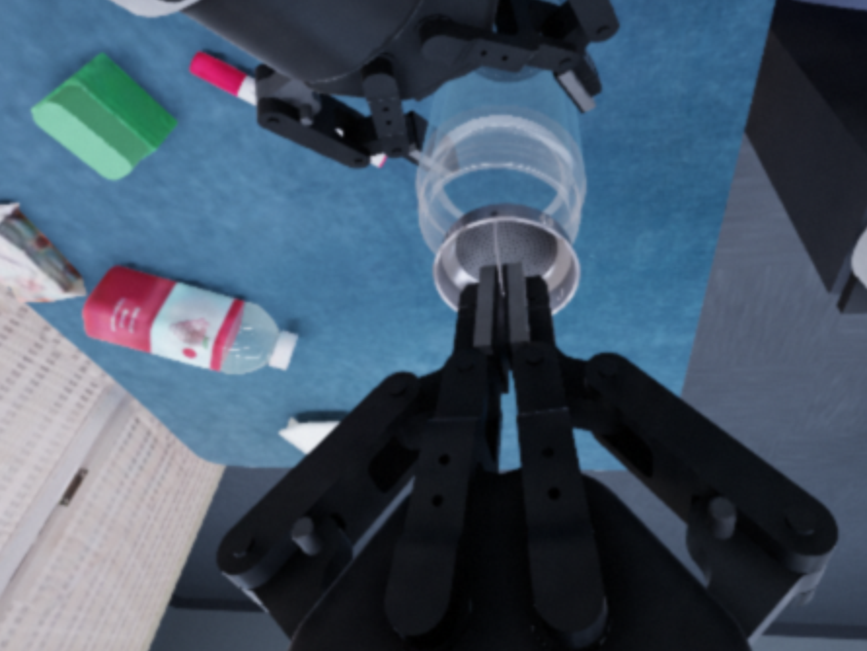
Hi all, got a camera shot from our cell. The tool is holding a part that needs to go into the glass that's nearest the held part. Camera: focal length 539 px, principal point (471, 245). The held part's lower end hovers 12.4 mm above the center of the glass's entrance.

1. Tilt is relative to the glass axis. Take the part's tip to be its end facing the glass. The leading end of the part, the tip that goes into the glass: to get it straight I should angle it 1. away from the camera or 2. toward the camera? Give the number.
2
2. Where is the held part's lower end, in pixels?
(506, 250)
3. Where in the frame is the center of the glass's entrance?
(498, 227)
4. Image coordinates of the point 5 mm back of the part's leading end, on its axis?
(506, 259)
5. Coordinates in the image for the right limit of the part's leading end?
(563, 252)
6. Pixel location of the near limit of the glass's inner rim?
(500, 168)
